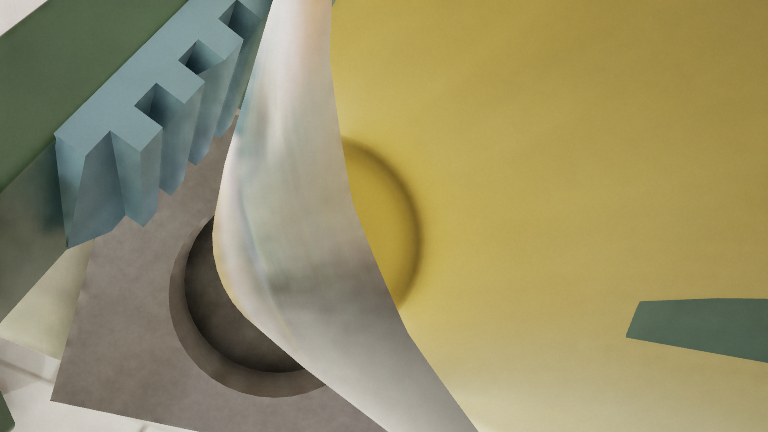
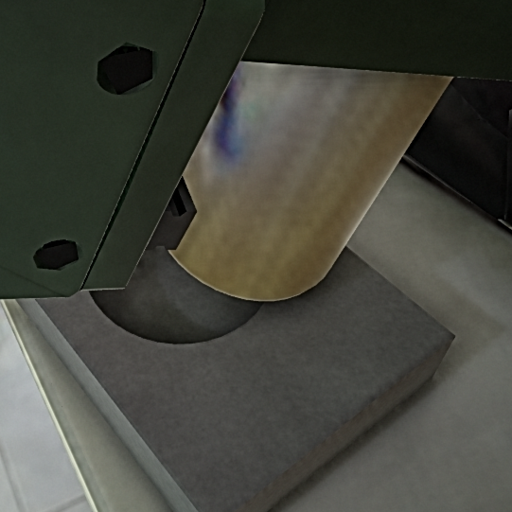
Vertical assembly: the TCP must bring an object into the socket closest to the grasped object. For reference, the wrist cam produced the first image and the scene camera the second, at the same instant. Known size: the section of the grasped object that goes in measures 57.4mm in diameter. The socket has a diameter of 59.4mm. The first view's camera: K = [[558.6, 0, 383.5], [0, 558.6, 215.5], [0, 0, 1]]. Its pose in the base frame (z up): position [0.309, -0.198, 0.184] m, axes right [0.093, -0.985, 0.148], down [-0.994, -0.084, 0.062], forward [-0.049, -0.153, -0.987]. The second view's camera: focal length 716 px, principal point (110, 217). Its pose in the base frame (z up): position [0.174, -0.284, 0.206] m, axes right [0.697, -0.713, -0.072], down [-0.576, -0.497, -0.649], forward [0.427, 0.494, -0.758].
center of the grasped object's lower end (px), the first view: (322, 238)
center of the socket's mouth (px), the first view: (278, 295)
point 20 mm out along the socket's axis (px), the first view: (275, 312)
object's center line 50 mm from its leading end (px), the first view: (383, 221)
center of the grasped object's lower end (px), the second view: (241, 228)
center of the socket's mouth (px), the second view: (177, 261)
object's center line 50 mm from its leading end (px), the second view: (302, 104)
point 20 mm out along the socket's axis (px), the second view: (177, 220)
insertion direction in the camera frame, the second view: [0.07, 0.65, 0.76]
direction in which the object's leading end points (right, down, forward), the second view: [-0.18, 0.64, 0.74]
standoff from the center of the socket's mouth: 8 mm
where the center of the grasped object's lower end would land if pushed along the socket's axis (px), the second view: (239, 244)
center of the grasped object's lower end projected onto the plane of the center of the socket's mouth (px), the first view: (321, 235)
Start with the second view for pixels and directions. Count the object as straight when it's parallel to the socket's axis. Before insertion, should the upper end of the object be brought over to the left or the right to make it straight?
left
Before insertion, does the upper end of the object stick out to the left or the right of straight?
right
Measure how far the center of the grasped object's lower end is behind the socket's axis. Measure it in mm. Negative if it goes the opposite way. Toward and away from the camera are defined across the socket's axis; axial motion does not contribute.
8
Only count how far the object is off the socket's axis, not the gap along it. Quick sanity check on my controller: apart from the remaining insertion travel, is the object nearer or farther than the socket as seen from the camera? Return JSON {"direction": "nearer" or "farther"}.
{"direction": "farther"}
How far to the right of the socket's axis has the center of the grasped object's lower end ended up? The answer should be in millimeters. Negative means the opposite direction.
19
